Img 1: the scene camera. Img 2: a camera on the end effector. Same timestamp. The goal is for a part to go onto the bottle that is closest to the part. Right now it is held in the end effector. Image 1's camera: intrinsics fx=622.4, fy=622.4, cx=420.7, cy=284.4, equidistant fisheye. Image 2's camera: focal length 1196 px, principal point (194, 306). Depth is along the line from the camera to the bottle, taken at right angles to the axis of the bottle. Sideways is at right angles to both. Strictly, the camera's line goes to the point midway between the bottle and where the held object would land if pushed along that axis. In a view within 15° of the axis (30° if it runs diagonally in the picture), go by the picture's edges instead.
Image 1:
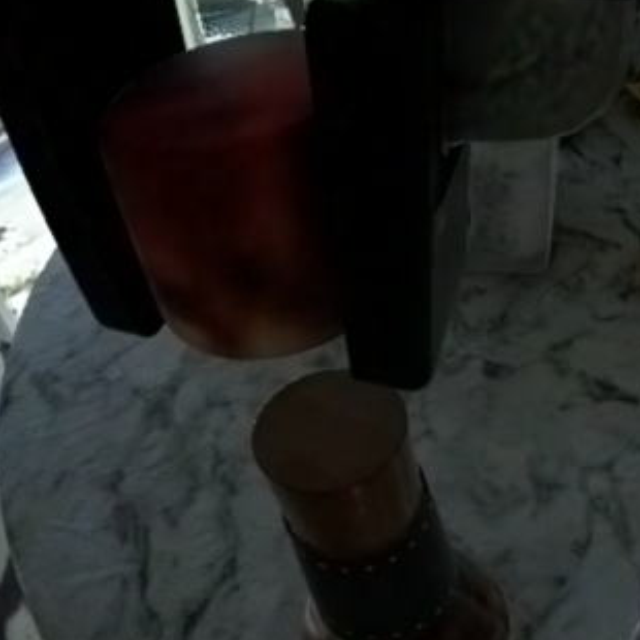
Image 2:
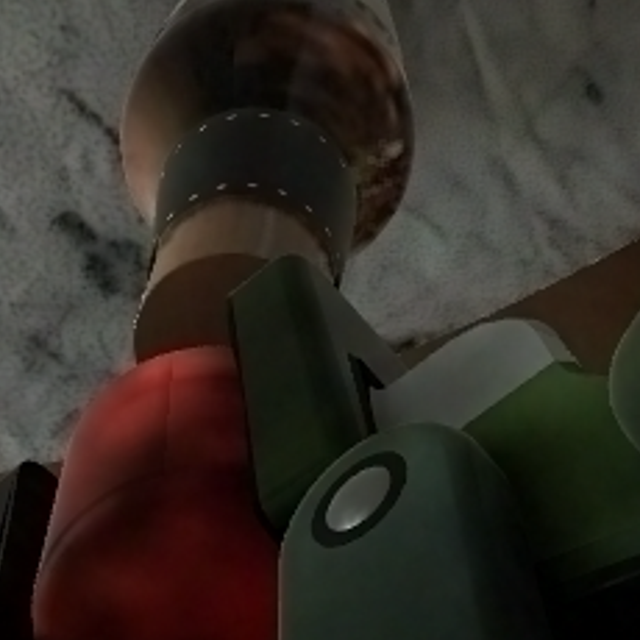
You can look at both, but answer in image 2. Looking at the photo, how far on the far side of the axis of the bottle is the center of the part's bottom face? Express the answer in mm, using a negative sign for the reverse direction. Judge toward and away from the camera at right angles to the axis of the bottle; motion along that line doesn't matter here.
0
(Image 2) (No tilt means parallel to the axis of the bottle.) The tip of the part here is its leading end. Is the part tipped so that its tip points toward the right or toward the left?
Its tip points toward the left.
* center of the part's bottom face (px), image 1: (276, 264)
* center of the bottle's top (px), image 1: (327, 425)
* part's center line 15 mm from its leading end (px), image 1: (243, 139)
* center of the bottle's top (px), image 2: (231, 347)
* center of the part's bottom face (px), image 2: (214, 480)
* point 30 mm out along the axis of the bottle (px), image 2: (205, 504)
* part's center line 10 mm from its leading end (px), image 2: (218, 550)
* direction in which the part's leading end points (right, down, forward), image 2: [-0.01, -0.41, 0.91]
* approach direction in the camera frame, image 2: [0.10, -0.40, 0.91]
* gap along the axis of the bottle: 26 mm
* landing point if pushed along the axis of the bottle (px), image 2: (236, 346)
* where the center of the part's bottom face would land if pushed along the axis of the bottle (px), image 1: (329, 427)
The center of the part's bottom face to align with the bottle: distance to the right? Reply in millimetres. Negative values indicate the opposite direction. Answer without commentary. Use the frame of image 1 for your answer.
0
